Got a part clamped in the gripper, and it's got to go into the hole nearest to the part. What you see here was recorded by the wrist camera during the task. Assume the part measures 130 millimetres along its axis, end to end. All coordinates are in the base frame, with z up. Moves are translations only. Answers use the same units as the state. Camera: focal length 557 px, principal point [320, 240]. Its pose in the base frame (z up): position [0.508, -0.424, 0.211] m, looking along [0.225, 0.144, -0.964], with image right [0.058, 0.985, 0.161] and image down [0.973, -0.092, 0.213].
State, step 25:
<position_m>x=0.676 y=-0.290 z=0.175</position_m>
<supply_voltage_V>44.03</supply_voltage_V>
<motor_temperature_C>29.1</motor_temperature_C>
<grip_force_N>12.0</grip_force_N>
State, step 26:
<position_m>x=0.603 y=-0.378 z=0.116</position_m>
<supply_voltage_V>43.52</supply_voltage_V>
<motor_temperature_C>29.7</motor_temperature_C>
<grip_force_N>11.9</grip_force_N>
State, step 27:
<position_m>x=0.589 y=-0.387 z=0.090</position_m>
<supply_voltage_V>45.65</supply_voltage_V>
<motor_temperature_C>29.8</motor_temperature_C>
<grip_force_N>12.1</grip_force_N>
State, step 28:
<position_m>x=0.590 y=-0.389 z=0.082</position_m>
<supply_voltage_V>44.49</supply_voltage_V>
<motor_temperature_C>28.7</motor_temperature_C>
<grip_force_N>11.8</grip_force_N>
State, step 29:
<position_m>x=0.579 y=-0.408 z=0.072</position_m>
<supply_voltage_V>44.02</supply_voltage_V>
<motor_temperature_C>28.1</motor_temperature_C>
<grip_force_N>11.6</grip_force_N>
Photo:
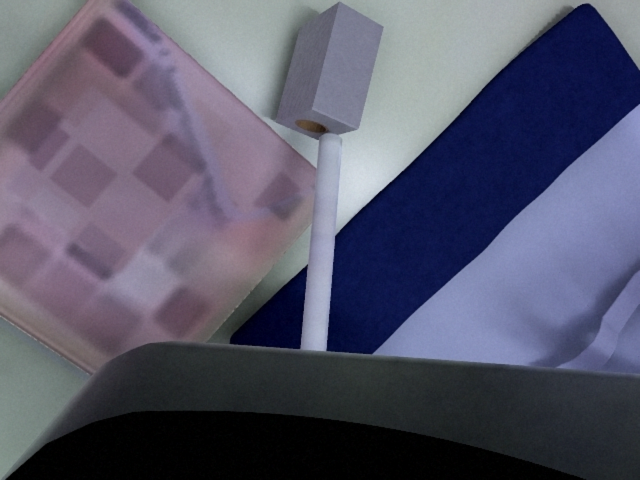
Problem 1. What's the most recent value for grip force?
11.6 N
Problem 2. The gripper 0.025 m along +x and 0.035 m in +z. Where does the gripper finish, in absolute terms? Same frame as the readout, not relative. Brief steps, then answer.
Now at x=0.579 y=-0.408 z=0.072
Move by x=0.025 y=0.000 z=0.035
x: 0.579 + 0.025 = 0.604
y: -0.408 + 0.000 = -0.408
z: 0.072 + 0.035 = 0.107
=> x=0.604 y=-0.408 z=0.107
